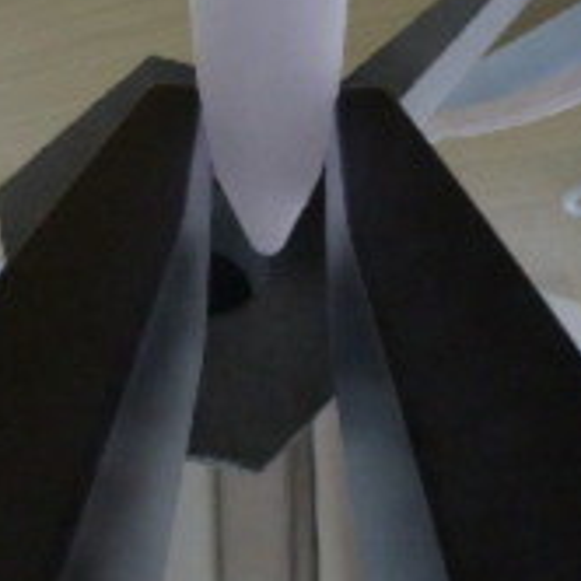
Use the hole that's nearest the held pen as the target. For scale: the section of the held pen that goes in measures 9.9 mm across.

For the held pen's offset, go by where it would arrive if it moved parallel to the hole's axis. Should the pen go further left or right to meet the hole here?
left
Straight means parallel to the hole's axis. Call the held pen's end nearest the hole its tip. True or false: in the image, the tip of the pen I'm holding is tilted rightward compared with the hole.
True
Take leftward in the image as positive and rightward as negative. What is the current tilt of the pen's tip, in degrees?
-4°
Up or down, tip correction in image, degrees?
Up 16°
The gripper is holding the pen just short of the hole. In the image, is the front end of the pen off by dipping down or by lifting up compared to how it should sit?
down
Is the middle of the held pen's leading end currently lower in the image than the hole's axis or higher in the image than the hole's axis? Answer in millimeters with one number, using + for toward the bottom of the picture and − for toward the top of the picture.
-0.5
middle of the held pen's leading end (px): (267, 239)
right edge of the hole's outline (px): (271, 251)
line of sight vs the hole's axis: 14 degrees
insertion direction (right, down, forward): [-0.05, 0.34, 0.94]
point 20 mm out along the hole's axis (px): (205, 179)
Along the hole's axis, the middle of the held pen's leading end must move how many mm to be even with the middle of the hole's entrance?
Can't tell exactly from nearly end-on: roughly 0 to 11 mm. A side view would help.
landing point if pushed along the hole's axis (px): (265, 246)
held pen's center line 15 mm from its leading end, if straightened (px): (283, 186)
